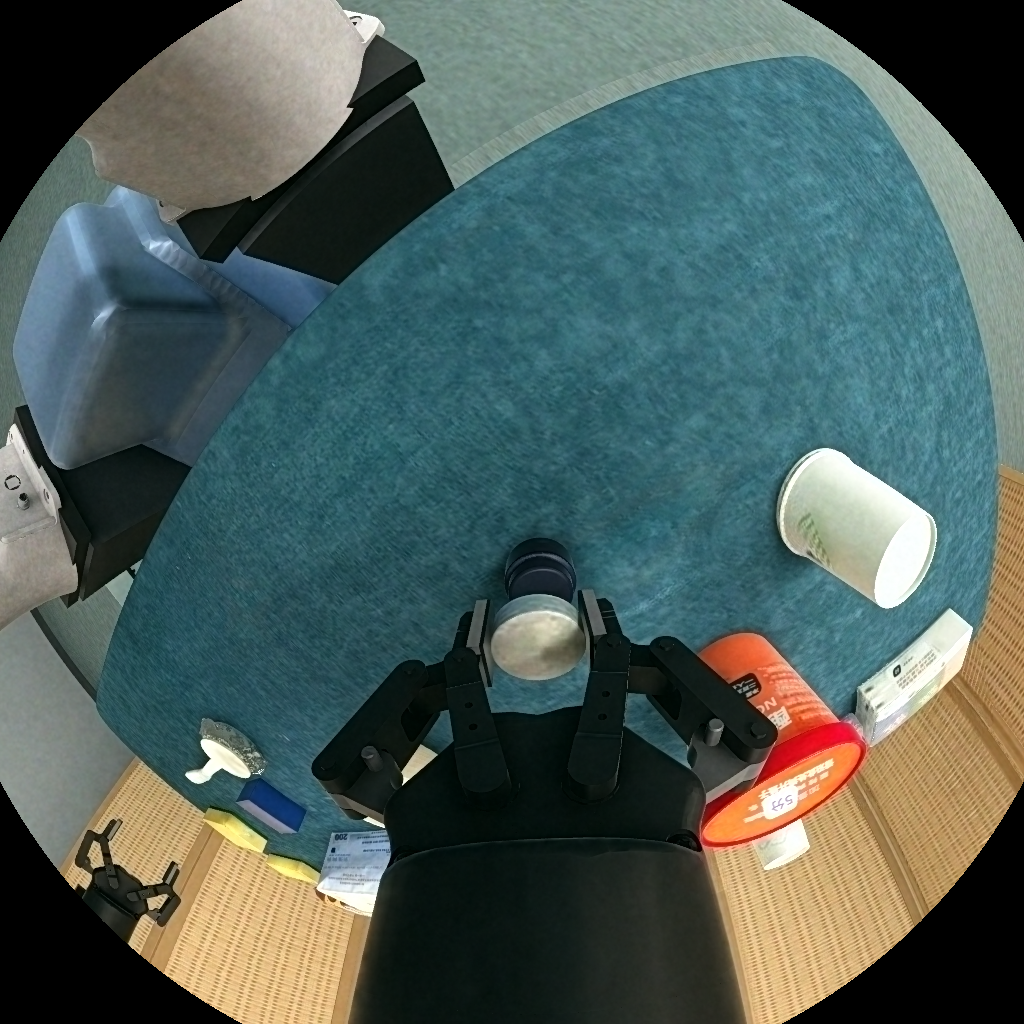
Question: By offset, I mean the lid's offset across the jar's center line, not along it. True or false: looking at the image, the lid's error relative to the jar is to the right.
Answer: False
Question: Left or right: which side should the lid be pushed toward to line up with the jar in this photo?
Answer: right
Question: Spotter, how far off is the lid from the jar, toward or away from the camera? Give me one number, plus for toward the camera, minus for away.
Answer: +5.6 mm
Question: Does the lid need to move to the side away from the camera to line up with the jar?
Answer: Yes
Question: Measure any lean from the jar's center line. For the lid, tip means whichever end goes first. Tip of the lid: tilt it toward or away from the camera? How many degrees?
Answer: Away, 3°
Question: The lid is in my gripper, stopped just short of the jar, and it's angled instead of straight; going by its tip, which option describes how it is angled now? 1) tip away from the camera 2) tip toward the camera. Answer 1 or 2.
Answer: 2
